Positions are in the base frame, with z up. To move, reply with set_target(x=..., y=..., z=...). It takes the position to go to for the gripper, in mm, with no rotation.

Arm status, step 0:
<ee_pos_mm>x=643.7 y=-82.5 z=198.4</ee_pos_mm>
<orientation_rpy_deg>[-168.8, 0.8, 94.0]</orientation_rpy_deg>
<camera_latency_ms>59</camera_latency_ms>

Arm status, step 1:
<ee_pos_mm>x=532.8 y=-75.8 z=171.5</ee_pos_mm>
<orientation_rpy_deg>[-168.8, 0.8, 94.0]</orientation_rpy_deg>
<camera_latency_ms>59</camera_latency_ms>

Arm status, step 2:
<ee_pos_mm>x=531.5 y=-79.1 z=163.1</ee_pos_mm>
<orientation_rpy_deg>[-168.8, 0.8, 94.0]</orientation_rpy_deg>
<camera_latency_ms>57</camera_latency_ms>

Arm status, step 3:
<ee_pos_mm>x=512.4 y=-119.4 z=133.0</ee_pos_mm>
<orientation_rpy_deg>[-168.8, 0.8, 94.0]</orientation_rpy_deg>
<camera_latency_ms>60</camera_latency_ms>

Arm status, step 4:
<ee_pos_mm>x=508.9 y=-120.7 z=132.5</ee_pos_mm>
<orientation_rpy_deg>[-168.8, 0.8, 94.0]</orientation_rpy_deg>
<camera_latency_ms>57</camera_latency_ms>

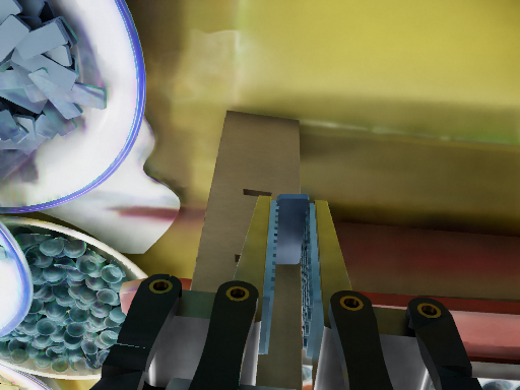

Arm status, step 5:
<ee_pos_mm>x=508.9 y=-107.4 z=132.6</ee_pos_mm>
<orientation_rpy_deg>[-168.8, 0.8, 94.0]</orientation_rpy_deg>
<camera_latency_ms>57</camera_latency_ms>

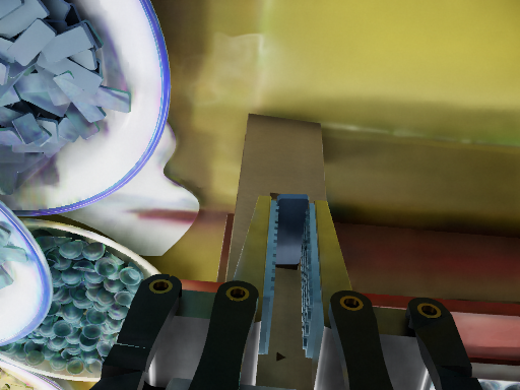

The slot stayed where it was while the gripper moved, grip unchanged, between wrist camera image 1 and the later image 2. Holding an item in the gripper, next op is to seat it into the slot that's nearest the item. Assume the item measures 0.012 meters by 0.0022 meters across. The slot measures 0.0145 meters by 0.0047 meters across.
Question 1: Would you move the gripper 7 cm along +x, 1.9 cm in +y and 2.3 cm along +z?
set_target(x=578.9, y=-88.4, z=155.6)
